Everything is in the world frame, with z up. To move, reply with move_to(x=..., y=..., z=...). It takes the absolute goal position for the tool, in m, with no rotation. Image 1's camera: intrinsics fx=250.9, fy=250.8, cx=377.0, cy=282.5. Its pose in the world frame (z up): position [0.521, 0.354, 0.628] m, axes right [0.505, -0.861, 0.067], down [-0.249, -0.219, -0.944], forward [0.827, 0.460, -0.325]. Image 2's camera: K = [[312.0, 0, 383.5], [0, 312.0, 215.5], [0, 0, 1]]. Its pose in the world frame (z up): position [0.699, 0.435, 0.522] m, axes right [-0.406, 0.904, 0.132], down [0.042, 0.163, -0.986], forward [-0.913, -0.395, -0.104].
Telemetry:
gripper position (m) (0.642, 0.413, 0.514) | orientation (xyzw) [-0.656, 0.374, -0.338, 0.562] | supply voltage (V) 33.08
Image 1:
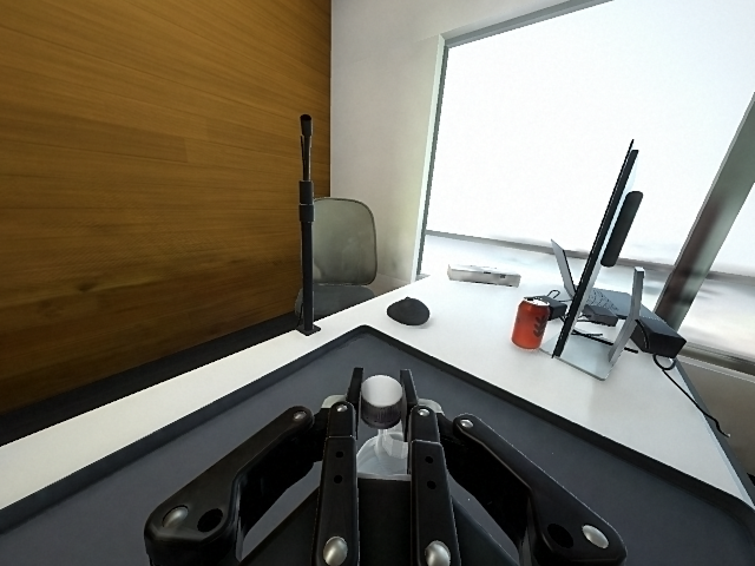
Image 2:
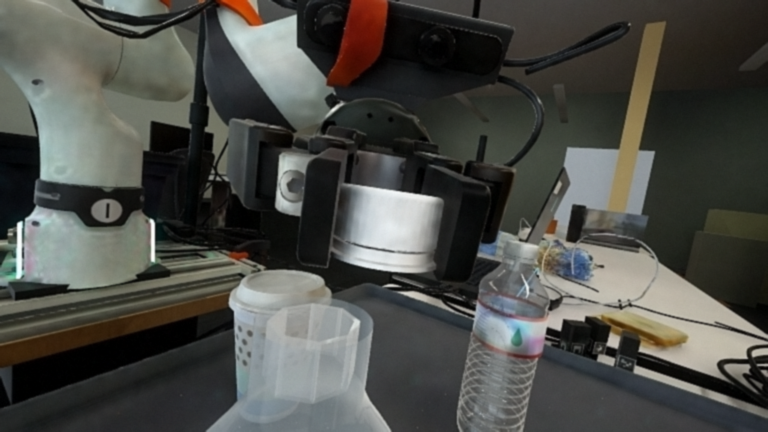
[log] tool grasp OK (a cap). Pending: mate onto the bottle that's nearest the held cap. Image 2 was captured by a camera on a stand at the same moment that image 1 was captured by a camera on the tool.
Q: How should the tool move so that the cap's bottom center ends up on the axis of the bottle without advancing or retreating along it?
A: move_to(x=0.651, y=0.402, z=0.514)

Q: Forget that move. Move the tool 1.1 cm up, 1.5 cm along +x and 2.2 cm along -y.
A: move_to(x=0.657, y=0.391, z=0.525)

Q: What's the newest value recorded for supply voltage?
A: 33.08 V
